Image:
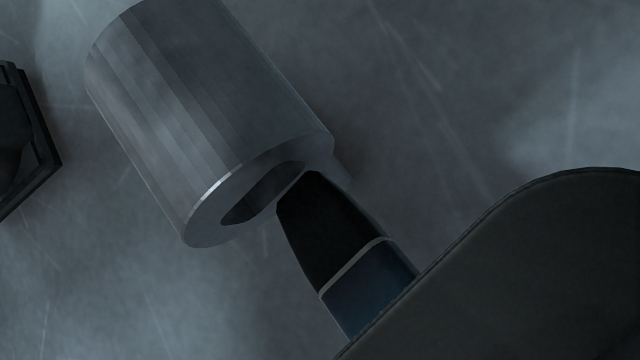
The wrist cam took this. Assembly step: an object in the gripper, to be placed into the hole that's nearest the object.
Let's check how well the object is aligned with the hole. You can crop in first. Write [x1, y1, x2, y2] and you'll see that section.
[210, 130, 440, 360]
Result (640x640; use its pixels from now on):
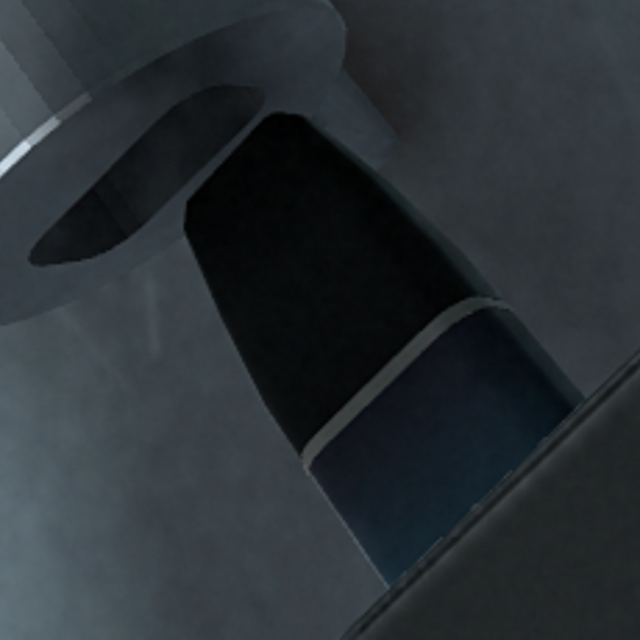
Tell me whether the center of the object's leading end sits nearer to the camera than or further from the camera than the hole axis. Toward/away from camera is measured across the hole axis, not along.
Further
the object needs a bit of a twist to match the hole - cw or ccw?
ccw
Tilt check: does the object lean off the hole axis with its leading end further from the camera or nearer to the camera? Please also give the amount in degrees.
13° further
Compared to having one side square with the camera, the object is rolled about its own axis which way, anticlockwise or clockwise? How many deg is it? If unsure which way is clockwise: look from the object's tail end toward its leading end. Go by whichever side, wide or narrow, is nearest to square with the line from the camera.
19° anticlockwise
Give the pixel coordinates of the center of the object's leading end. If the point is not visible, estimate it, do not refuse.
x=238, y=163
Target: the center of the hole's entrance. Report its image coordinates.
x=149, y=177
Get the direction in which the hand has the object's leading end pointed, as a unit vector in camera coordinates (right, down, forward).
[-0.55, -0.68, 0.49]
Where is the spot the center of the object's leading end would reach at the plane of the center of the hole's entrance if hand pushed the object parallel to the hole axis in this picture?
x=221, y=140
